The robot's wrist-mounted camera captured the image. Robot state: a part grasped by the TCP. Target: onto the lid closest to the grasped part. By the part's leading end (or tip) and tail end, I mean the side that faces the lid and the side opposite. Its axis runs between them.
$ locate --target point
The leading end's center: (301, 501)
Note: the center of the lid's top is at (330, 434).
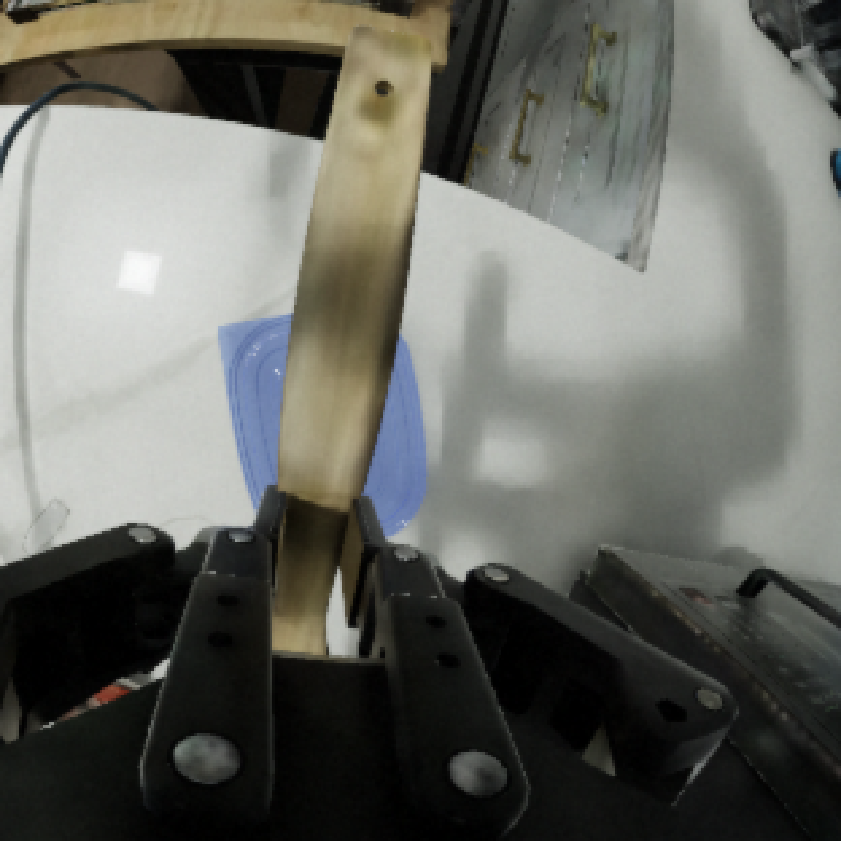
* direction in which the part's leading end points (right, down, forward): [-0.02, -0.35, 0.94]

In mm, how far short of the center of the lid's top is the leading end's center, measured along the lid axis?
Can't tell exactly when looking along the axis: roughly 144 to 175 mm. A look from the side would help.
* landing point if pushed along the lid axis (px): (304, 408)
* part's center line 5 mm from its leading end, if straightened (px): (301, 507)

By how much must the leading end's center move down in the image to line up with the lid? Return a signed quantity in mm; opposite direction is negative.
+18

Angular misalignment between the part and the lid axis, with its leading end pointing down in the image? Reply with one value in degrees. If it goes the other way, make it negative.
-4.9

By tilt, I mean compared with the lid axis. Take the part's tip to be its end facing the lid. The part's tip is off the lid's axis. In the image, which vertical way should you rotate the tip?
Down
